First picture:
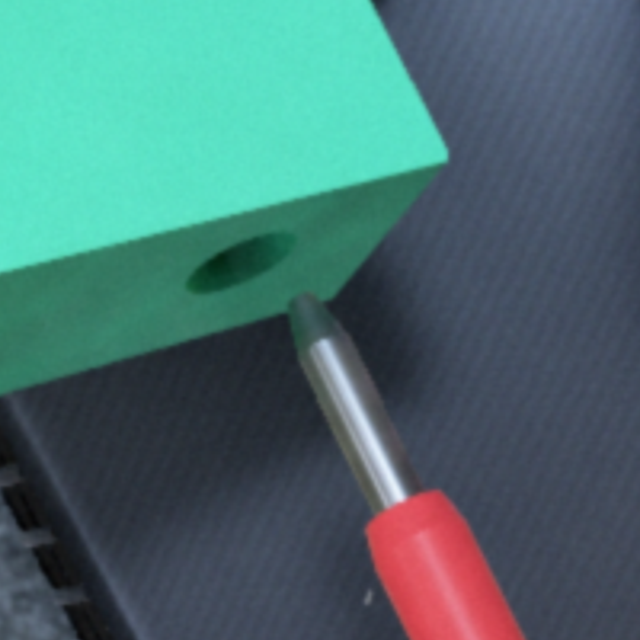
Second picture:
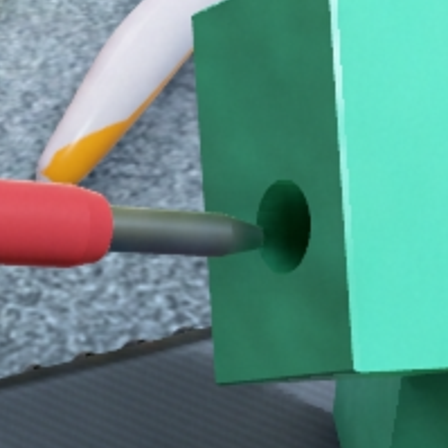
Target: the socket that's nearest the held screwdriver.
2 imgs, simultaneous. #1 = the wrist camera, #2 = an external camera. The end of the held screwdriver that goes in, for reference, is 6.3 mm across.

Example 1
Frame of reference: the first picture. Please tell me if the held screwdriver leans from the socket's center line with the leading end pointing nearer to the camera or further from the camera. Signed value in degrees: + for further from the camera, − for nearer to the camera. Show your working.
If it were straight, the held screwdriver would be seen about 74° from end-on
It's seen about 69° from end-on
Its tail end leans 74 - 69 = 5° nearer to the camera, so its leading end points further from the camera
Answer: 5
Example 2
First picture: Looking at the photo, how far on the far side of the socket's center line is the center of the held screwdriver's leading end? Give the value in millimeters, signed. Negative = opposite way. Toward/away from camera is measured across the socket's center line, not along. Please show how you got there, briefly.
The first picture: leading end at (299, 299), socket at (241, 263)
The second picture: leading end at (257, 237), socket at (282, 226)
Let g be the gap along the axis, d the offset away from the first picture's camera, and s the offset to the right in the first picture
s ≈ 2.5 mm
In the first picture it looks 3.8 mm out along the axis: 0.95 g + 0.31 d = 3.8
In the second picture it looks 0.9 mm across the axis (down is positive): 0.62 d + 0.78 s = 0.9
Solving: g = 4.6 mm, d = -1.7 mm
Answer: -1.7
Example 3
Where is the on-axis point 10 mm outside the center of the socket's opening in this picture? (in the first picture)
(303, 389)
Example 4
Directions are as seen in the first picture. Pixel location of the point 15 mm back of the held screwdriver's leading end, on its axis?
(394, 491)
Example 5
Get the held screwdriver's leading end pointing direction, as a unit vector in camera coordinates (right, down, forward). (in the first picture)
[-0.45, -0.85, 0.28]
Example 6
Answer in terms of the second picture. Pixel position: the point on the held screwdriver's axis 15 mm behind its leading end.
(110, 228)
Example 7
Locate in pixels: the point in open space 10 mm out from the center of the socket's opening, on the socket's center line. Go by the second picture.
(186, 226)
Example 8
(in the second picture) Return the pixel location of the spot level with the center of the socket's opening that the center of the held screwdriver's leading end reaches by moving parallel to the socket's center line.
(301, 237)
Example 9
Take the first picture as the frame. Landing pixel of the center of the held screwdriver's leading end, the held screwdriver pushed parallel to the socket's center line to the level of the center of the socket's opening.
(271, 240)
